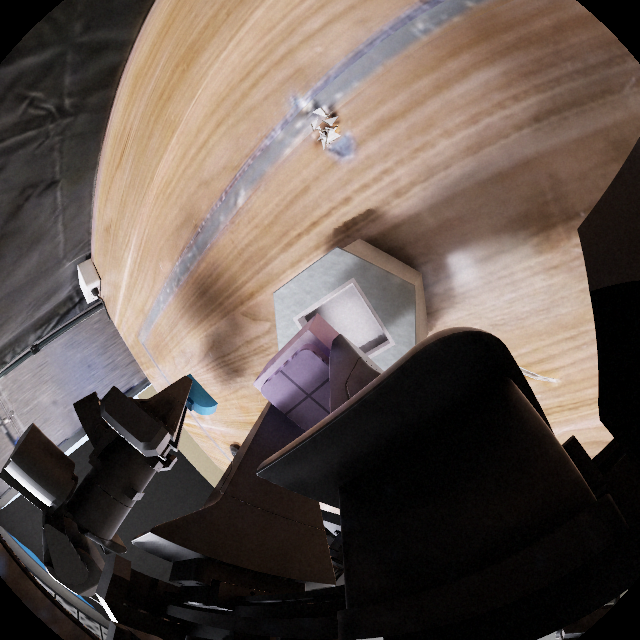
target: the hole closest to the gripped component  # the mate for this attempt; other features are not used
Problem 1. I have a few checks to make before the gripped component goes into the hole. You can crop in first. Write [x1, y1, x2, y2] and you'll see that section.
[220, 250, 460, 490]
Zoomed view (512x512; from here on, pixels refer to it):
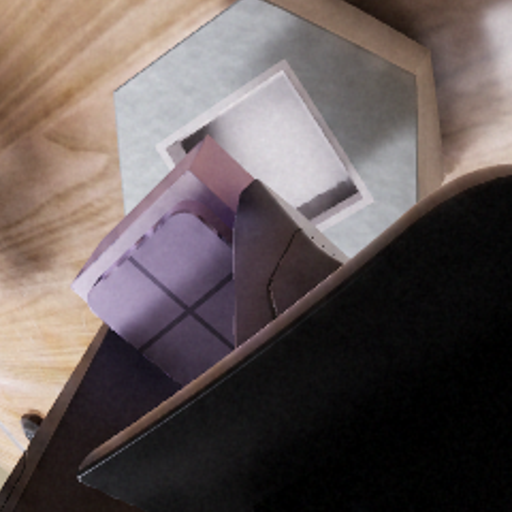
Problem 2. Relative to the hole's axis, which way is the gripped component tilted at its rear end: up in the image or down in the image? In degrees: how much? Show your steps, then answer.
Leading end at [211, 244]
20 mm back along its center line: [194, 298]
If it were straight, that would be at [176, 281]
The difference has a component of 15.6 px down in the image
At about 5.57 px/mm, that's 15.6 / 5.57 = 2.8 mm
Its rear end leans asin(2.8 / 20) = 8° that way, so its leading end points up in the image
Answer: down, 8 degrees
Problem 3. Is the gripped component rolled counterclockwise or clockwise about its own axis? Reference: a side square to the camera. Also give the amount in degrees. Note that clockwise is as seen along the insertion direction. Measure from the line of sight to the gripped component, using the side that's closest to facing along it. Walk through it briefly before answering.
Across its leading end, its midline runs from [151, 189] to [268, 296]
Square to the camera, that would run from [134, 219] to [289, 269]
So it's rolled about 27° clockwise
Answer: clockwise, 27 degrees
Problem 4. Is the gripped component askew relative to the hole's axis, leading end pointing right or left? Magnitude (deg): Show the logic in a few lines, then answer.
Leading end at [211, 244]
20 mm back along its center line: [194, 298]
If it were straight, that would be at [176, 281]
The difference has a component of 16.5 px right
At about 5.81 px/mm, that's 16.5 / 5.81 = 2.8 mm
Its rear end leans asin(2.8 / 20) = 8° that way, so its leading end points left
Answer: left, 8 degrees
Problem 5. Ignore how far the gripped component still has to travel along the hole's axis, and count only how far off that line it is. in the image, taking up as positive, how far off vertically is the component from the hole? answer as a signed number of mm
-9.0 mm
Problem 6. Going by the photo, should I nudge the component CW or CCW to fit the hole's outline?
Nudge it 11° CW.
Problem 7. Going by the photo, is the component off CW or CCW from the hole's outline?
It's off 11° CCW.
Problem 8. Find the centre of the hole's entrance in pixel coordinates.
[261, 172]
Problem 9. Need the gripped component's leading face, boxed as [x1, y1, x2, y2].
[102, 133, 327, 338]
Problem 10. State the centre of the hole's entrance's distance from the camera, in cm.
13.9 cm
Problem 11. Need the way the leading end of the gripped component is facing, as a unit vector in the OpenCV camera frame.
[0.14, -0.30, 0.94]
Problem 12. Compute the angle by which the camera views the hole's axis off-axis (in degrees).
17 degrees
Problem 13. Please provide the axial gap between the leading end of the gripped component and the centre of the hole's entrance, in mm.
27.0 mm
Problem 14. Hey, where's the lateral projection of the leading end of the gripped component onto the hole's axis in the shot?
[231, 201]
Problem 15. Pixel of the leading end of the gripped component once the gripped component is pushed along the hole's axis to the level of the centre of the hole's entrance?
[244, 209]
